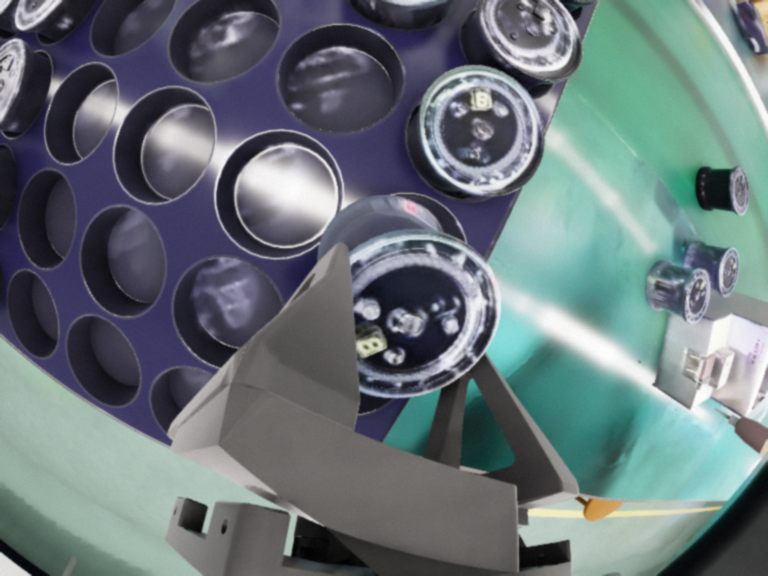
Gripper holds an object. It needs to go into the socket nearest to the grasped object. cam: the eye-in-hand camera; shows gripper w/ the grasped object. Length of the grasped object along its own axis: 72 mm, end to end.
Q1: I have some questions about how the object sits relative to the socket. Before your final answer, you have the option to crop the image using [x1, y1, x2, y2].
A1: [200, 70, 540, 410]
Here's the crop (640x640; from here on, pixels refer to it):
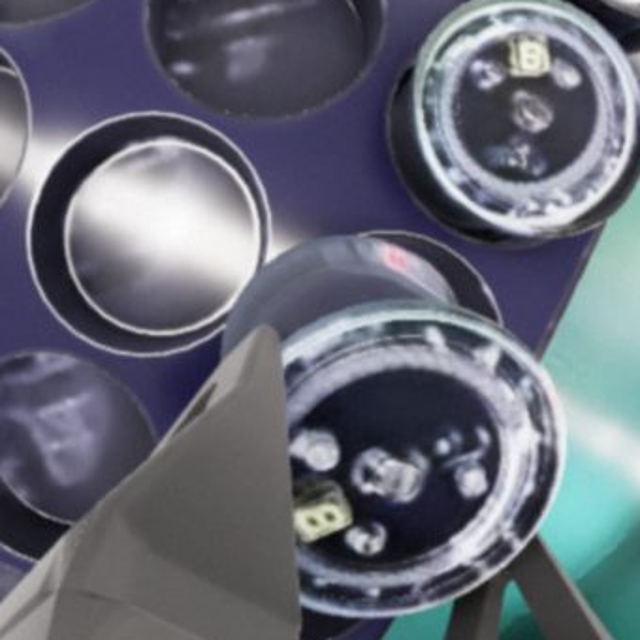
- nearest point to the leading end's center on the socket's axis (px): [397, 357]

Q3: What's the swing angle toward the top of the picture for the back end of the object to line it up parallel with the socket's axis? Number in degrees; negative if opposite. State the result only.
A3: 12

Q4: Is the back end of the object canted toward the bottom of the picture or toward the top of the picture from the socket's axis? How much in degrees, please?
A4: 12° down

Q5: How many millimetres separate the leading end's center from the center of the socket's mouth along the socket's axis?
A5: Can't tell exactly when looking along the axis: roughly 7 to 28 mm. A side view would help.
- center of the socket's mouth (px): [390, 352]
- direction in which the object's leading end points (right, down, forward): [-0.16, -0.44, 0.89]
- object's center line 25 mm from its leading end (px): [357, 387]

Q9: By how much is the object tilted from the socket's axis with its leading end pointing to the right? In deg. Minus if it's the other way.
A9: -1
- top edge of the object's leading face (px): [346, 234]
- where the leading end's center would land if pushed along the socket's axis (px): [338, 347]

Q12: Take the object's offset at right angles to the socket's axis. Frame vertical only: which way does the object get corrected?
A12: Toward the bottom

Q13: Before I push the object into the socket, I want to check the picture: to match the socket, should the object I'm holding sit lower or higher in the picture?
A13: lower
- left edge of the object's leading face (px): [221, 357]
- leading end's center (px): [342, 352]
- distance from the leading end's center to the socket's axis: 17 mm
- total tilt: 12°
